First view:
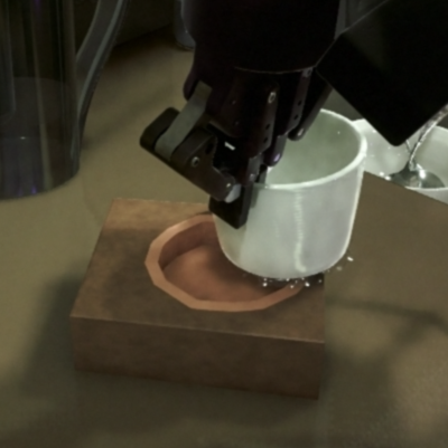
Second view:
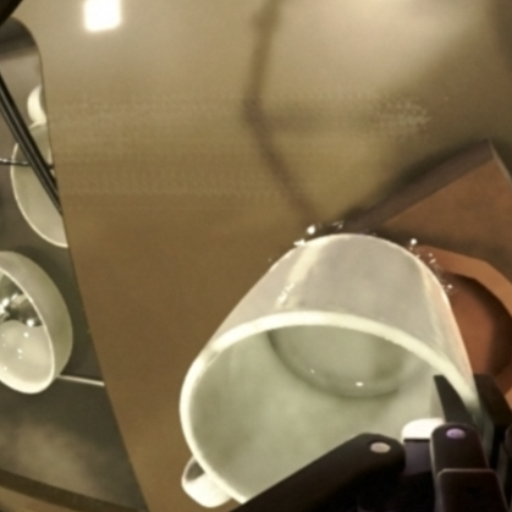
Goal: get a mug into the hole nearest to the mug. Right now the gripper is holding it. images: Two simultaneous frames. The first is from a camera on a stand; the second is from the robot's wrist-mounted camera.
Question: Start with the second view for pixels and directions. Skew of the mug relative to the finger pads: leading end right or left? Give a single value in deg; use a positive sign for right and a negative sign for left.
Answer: +5
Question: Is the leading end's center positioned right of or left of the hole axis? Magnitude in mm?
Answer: Left, 30.7 mm
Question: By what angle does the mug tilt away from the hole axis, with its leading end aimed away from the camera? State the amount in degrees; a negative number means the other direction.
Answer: -2
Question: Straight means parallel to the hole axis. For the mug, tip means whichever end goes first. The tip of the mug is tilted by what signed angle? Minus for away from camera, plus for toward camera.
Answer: +2°
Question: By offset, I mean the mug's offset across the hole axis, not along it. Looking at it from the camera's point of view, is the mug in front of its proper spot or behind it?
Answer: front
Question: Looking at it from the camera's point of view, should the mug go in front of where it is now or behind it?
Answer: behind
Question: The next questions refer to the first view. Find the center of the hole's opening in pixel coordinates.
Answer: (225, 259)
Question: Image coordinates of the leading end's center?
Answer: (282, 244)
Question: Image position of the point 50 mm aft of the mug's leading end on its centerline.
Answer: (280, 174)
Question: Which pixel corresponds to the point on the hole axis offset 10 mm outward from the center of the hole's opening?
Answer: (225, 245)
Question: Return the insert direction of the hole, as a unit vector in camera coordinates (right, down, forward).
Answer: [0.08, 0.85, 0.53]
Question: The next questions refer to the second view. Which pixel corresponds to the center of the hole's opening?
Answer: (425, 356)
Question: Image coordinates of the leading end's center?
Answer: (355, 316)
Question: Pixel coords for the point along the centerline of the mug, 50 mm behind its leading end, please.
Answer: (338, 401)
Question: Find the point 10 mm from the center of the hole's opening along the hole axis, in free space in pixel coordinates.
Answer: (423, 370)
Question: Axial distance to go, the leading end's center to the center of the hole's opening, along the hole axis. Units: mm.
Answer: 6.0 mm
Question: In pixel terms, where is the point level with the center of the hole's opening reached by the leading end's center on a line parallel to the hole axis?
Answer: (357, 309)
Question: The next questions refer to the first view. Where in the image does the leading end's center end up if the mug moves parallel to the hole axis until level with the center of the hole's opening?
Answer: (281, 252)
